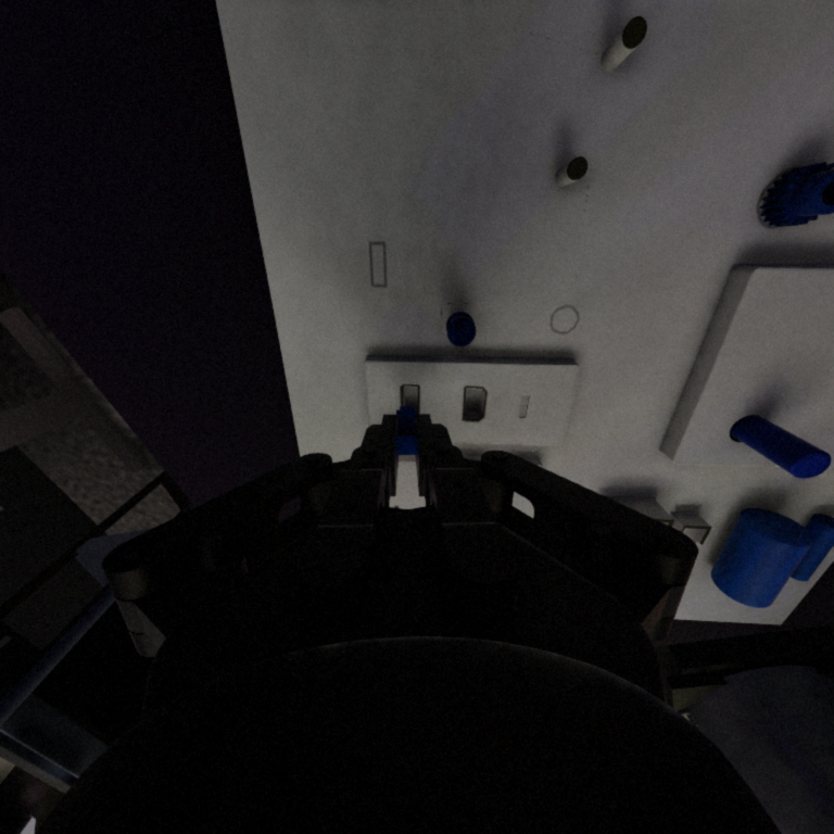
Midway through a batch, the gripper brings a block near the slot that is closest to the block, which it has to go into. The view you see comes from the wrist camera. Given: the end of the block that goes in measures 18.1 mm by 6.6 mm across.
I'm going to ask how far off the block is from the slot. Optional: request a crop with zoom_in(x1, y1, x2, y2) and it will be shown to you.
zoom_in(350, 350, 470, 470)
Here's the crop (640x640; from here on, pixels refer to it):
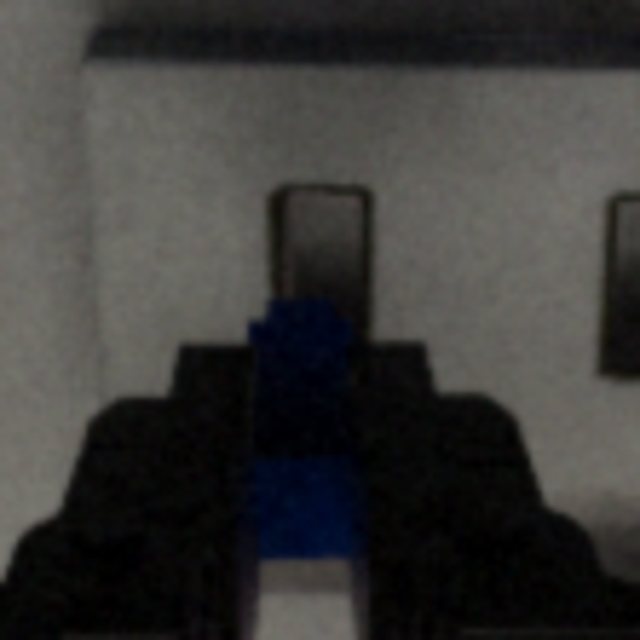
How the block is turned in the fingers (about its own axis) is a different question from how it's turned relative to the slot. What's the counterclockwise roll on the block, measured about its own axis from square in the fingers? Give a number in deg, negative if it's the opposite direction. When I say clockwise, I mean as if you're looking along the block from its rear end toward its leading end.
3
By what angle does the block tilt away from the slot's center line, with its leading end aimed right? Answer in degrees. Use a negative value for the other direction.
-5
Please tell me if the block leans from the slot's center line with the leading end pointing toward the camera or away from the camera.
away
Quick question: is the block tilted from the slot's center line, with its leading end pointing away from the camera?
yes
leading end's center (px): (306,383)
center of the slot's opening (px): (322,280)
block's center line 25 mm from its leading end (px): (310,503)
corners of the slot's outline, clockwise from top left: (280,193), (361,194), (361,364), (285,362)
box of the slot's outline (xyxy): [280, 193, 361, 364]
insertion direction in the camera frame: [0.05, -0.45, 0.89]
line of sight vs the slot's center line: 25 deg
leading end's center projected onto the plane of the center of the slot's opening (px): (323,281)
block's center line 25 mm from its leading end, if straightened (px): (283,521)
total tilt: 7 deg
